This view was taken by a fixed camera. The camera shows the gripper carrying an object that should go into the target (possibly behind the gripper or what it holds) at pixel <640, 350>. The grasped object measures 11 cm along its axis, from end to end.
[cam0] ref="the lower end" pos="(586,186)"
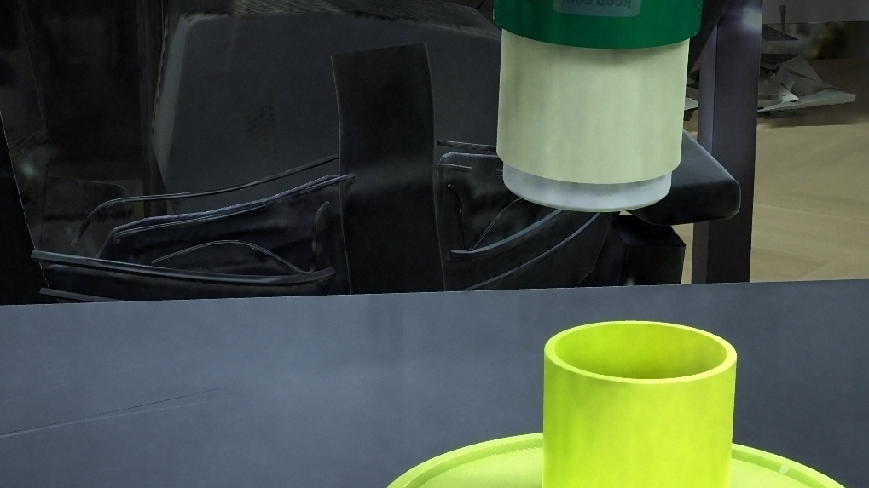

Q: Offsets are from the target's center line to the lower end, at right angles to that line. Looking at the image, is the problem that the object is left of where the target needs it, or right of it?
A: It's left of it.
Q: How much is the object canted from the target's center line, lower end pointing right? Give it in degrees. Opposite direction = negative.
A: -2
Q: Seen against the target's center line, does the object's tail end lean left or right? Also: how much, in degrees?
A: right, 2°
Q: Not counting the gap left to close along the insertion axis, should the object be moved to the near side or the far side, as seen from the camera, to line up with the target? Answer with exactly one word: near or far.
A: far
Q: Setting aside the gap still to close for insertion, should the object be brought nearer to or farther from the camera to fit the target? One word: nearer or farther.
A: farther
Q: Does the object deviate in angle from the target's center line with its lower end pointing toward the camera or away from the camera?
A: away
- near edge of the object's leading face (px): (584,213)
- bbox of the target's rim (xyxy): [555, 324, 725, 379]
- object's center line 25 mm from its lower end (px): (596,21)
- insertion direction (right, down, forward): [-0.01, 0.95, 0.30]
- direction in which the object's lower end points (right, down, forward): [-0.03, 0.93, 0.37]
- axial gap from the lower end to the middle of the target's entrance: 32 mm
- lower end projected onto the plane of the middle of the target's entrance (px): (580,390)
